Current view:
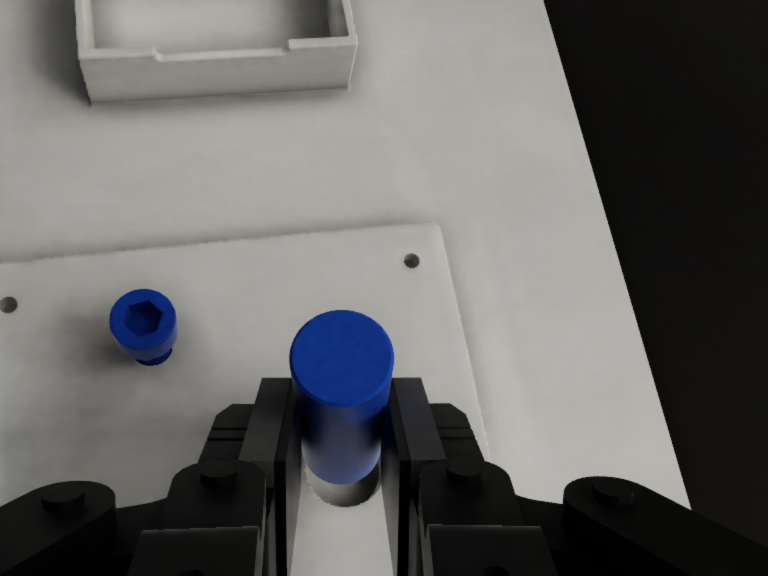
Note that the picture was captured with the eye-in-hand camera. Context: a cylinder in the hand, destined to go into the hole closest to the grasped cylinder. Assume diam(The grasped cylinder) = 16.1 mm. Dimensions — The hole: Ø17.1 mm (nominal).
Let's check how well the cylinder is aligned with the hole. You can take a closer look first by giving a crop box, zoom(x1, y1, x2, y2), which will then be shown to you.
zoom(230, 320, 450, 540)
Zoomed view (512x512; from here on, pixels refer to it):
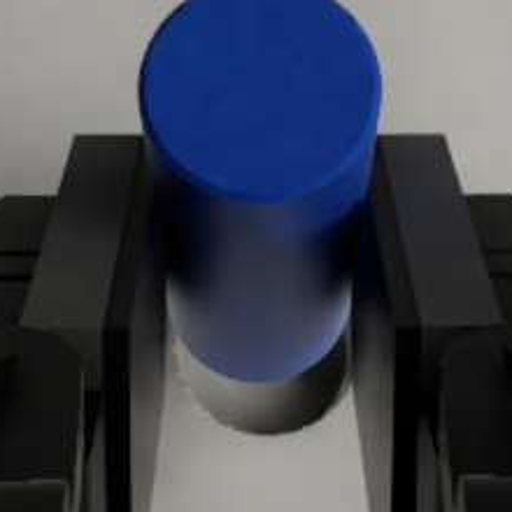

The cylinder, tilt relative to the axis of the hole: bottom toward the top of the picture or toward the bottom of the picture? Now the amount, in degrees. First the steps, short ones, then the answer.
Bottom at (259, 292)
30 mm back along its center line: (259, 180)
If it were straight, that would be at (306, 217)
The difference has a component of 36.0 px toward the top of the picture
At about 13.24 px/mm, that's 36.0 / 13.24 = 2.7 mm
Its tail end leans asin(2.7 / 30) = 5° that way, so its bottom points toward the bottom of the picture
Final answer: down, 5°

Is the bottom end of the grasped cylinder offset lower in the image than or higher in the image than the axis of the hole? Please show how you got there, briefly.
Bottom at (259, 292), hole at (267, 338)
Gap along the axis ≈ 10.6 mm
Pushed straight in, it lands at (246, 314)
Its miss has a component of 24.1 px toward the top of the picture
Scale that way ≈ 10.86 px/mm
Offset = 24.1 / 10.86 = 2.2 mm
Final answer: higher

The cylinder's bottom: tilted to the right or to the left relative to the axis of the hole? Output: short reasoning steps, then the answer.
Bottom at (259, 292)
30 mm back along its center line: (259, 180)
If it were straight, that would be at (306, 217)
The difference has a component of 46.5 px to the left
At about 13.39 px/mm, that's 46.5 / 13.39 = 3.5 mm
Its tail end leans asin(3.5 / 30) = 7° that way, so its bottom points to the right
Final answer: right
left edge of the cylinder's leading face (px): (167, 293)
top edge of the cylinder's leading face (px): (261, 205)
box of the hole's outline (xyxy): [174, 246, 359, 434]
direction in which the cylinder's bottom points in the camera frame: [-0.04, 0.44, 0.90]
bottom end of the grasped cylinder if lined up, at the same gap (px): (281, 318)
